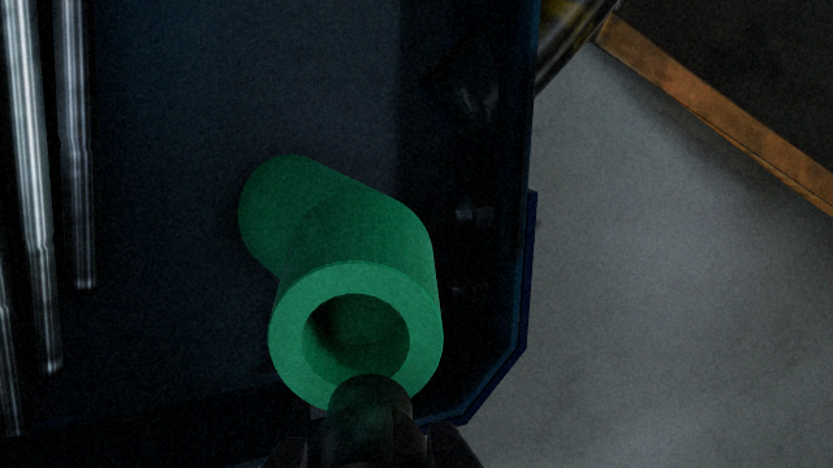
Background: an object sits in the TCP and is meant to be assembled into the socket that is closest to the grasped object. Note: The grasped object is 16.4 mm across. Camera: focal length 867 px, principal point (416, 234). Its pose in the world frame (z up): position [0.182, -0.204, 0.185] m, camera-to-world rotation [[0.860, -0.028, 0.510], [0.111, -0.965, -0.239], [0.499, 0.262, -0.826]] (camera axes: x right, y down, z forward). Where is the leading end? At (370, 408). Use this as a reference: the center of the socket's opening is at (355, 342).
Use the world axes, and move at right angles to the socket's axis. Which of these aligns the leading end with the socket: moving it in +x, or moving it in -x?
-x
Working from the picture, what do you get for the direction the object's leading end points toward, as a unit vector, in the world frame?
[0.46, 0.13, -0.88]
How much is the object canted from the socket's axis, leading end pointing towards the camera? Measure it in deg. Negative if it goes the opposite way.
-1
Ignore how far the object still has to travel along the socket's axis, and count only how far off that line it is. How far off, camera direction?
2.4 mm too far from the camera.
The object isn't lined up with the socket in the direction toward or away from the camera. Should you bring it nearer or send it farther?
Nearer
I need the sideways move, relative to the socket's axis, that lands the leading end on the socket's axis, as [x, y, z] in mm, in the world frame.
[-2.7, 2.2, -1.0]
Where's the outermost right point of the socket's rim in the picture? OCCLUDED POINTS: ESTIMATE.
(410, 344)
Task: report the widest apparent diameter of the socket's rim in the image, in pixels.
109
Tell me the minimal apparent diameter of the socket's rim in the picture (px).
95
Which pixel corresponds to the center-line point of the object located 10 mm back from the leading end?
(368, 447)
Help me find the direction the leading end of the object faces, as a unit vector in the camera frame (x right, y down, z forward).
[-0.03, -0.37, 0.93]
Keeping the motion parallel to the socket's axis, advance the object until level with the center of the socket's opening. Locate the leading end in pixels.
(371, 355)
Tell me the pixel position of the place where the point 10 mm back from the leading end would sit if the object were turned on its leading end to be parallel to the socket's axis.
(369, 448)
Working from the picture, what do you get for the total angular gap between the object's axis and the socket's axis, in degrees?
1
